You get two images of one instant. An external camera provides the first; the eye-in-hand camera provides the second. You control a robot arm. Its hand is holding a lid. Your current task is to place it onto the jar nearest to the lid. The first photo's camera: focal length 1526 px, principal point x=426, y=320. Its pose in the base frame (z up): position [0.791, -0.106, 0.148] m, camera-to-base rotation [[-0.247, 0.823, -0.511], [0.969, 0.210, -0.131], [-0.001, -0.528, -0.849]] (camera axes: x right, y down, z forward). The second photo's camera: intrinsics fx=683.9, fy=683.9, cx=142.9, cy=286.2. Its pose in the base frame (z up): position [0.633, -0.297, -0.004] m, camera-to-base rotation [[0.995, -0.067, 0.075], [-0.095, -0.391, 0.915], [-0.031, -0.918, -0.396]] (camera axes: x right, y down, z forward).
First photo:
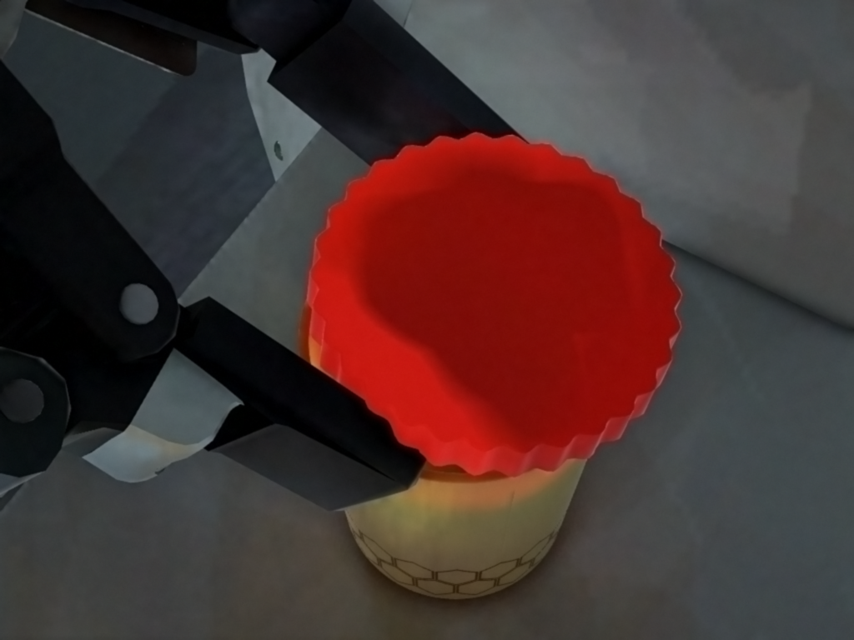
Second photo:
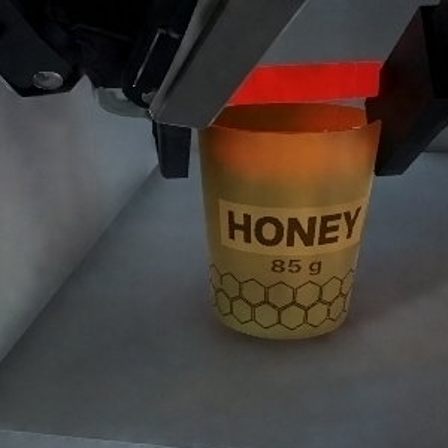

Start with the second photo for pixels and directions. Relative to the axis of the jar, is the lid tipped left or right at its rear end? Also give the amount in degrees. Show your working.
Lower end at x=274, y=99
10 mm back along its center line: x=274, y=56
If it were straight, that would be at x=275, y=57
The difference has a component of 1.4 px left
At about 4.17 px/mm, that's 1.4 / 4.17 = 0.3 mm
Its rear end leans asin(0.3 / 10) = 2° that way, so its lower end points right
Final answer: Left, 2 deg
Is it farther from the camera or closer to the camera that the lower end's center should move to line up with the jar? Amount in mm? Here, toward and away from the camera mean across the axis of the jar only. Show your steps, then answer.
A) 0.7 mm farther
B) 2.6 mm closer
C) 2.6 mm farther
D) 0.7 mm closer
The second photo: lower end at x=274, y=99, jar at x=288, y=115
The first photo: lower end at x=490, y=311, jar at x=460, y=335
Let g be the gap along the axis, d the offset away from the second photo's camera, and s the offset to the right in the second photo
s ≈ -3.6 mm
In the second photo it looks 3.9 mm out along the axis: 0.99 g + 0.16 d = 3.9
In the first photo it looks 4.0 mm across the axis (right is positive): 0.88 d - 0.47 s = 4.0
Solving: g = 3.5 mm, d = 2.6 mm
Final answer: B
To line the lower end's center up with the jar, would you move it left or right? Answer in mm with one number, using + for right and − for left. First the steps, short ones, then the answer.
Lower end at x=274, y=99, jar at x=288, y=115
Gap along the axis ≈ 3.5 mm
Pushed straight on, it lands at x=273, y=113
Its miss has a component of 14.6 px left
Scale that way ≈ 4.1 px/mm
Offset = 14.6 / 4.1 = 3.6 mm
Final answer: +3.6
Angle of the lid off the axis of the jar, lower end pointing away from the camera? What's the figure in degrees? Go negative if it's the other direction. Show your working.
If it were straight, the lid would be seen about 82° from end-on
It's seen about 88° from end-on
Its rear end leans 88 - 82 = 6° farther from the camera, so its lower end points closer to the camera
Final answer: -6
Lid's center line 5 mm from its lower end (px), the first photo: x=495, y=292
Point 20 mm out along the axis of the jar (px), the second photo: x=292, y=28
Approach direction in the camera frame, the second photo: [0.03, 0.92, 0.40]
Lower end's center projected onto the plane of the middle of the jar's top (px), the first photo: x=489, y=324
